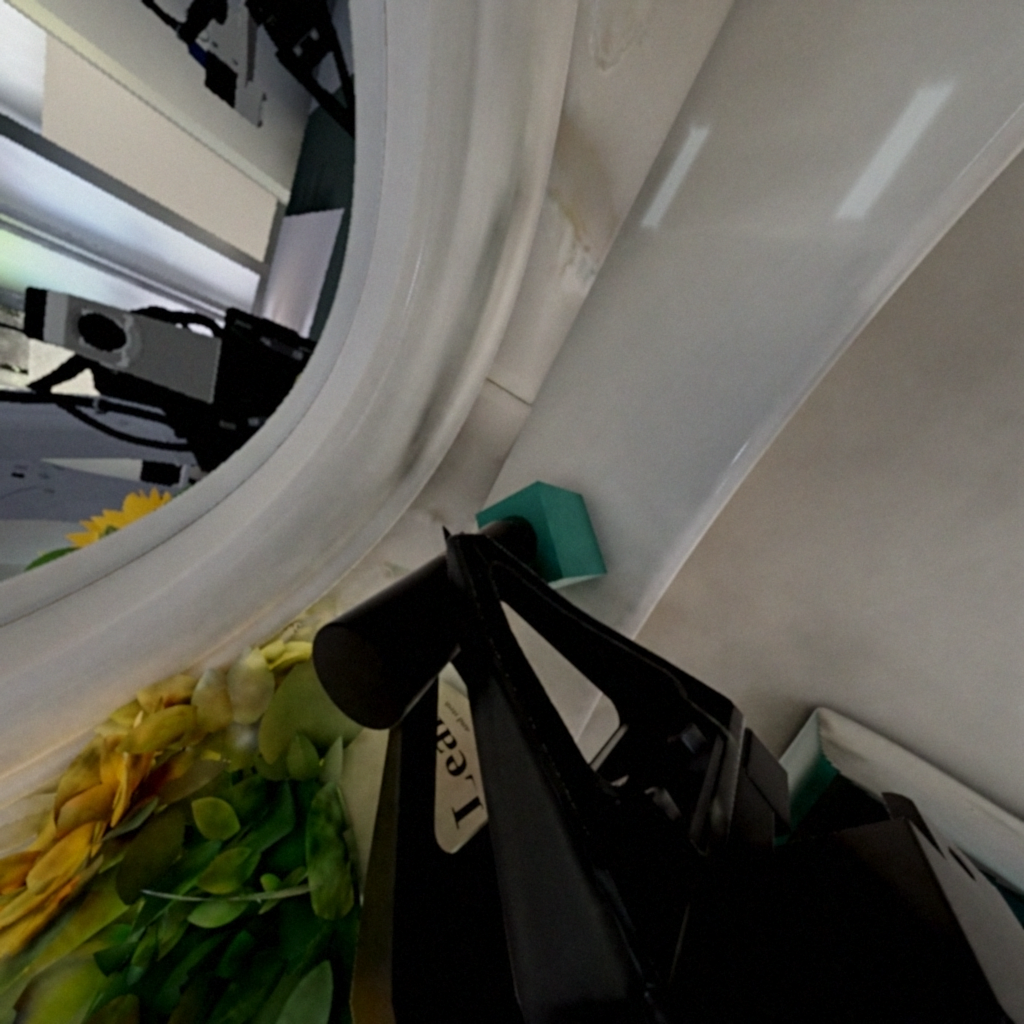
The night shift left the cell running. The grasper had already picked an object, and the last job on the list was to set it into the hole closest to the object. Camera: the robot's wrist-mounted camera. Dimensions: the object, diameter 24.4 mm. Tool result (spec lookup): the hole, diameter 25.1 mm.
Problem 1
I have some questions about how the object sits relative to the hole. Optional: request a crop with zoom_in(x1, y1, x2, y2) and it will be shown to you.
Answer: zoom_in(340, 280, 740, 680)
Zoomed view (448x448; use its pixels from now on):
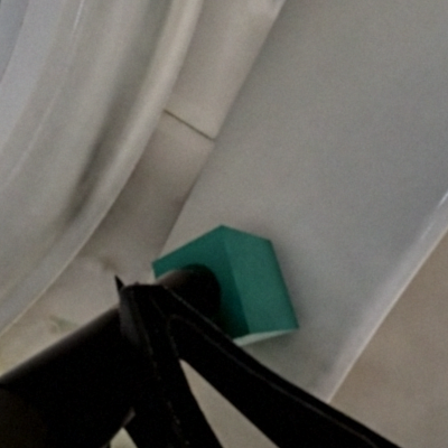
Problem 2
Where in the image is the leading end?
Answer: [185, 301]
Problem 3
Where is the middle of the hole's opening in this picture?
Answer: [193, 296]
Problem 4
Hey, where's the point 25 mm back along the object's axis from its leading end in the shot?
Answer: [151, 330]
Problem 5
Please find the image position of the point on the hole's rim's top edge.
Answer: [194, 263]
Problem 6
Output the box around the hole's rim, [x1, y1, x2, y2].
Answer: [169, 263, 220, 329]
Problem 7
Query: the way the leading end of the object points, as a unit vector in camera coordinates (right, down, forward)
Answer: [0.39, -0.24, 0.89]
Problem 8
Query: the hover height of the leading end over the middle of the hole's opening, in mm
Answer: 5.9
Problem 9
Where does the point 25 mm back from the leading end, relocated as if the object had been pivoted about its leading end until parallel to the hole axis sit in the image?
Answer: [132, 300]
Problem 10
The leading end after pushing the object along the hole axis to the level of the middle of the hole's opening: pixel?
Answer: [195, 301]
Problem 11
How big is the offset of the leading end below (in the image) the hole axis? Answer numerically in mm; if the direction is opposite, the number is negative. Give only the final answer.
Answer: 1.9
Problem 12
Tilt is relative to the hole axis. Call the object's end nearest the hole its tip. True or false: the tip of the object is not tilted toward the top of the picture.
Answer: False
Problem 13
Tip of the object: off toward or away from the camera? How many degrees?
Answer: Away, 16°
